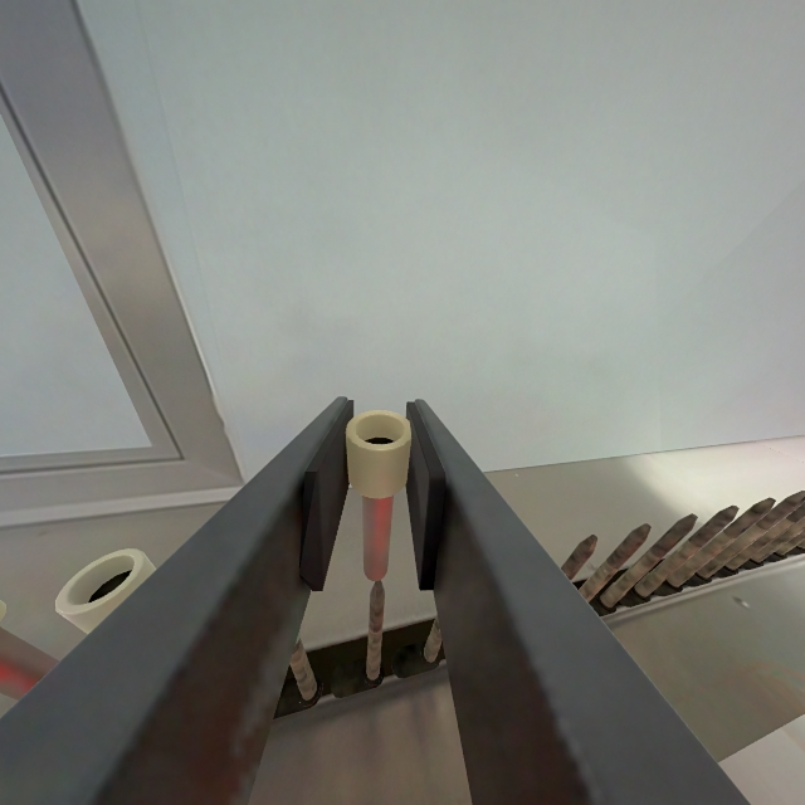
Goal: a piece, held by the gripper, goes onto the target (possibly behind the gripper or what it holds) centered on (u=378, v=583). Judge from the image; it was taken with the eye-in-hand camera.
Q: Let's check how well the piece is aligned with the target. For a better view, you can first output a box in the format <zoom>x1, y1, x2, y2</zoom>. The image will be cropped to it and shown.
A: <zoom>310, 520, 440, 650</zoom>
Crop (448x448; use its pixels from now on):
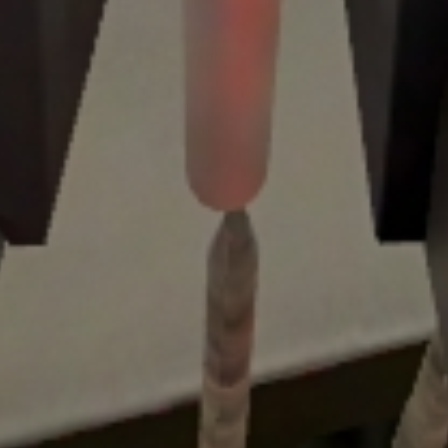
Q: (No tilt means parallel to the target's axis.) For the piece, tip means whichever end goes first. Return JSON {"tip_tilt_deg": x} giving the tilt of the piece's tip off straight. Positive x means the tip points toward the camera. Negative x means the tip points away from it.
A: {"tip_tilt_deg": -1.5}
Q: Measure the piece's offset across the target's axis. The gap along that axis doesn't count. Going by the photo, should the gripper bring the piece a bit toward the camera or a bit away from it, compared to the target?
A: A bit away from the camera, 3.0 mm.
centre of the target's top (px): [235, 218]
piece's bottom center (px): [227, 163]
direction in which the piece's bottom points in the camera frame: [-0.07, 0.86, 0.50]
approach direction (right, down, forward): [-0.08, 0.88, 0.48]
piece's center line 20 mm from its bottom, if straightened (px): [231, 83]
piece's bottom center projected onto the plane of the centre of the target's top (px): [223, 240]
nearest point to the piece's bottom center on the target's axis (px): [240, 142]
